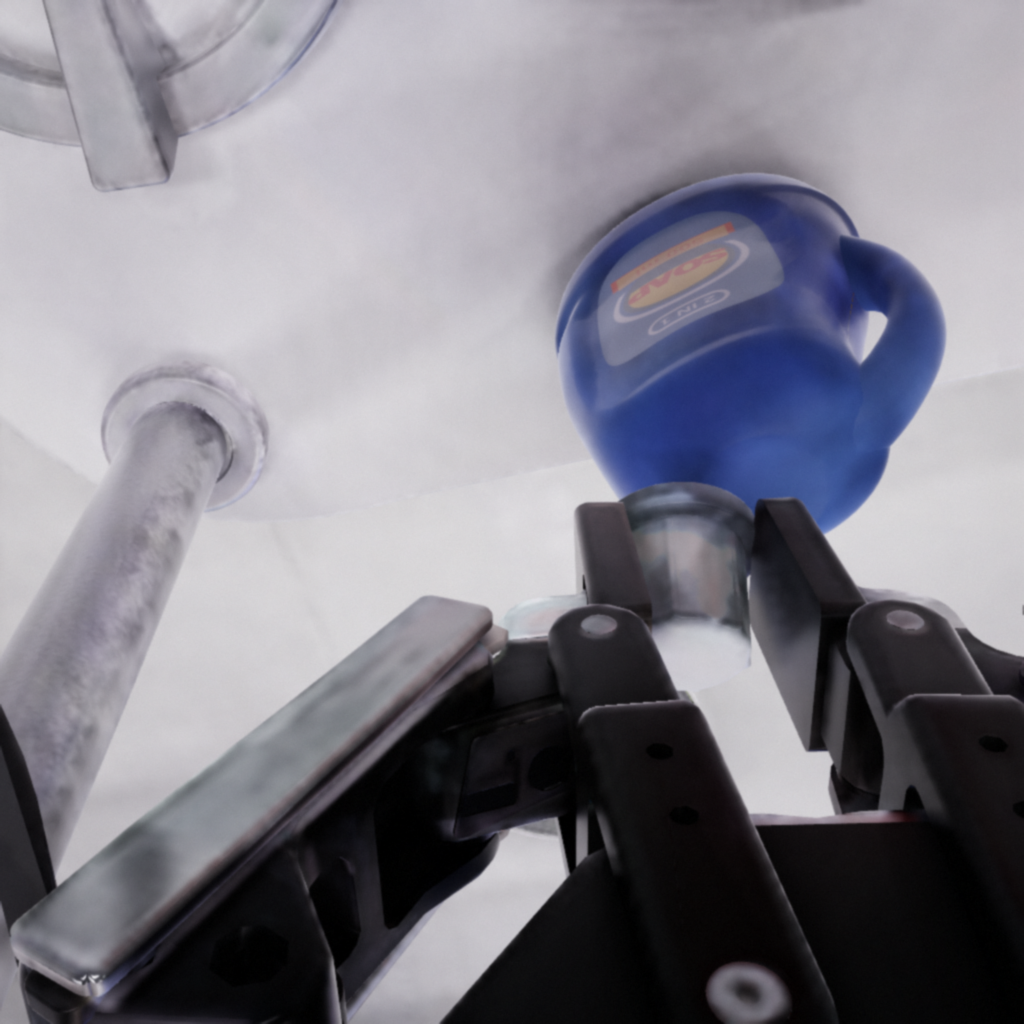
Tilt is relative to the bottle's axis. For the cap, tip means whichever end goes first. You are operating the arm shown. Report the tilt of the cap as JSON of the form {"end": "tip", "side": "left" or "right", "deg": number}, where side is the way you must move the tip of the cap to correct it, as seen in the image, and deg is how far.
{"end": "tip", "side": "left", "deg": 7}
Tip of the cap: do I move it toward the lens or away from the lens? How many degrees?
Away from the lens, 14°
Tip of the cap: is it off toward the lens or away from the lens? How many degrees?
Toward the lens, 14°
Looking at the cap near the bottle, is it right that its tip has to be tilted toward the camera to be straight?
No
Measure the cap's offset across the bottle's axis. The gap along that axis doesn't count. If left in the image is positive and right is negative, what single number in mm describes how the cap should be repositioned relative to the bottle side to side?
-16.2 mm
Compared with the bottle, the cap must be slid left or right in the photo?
Right
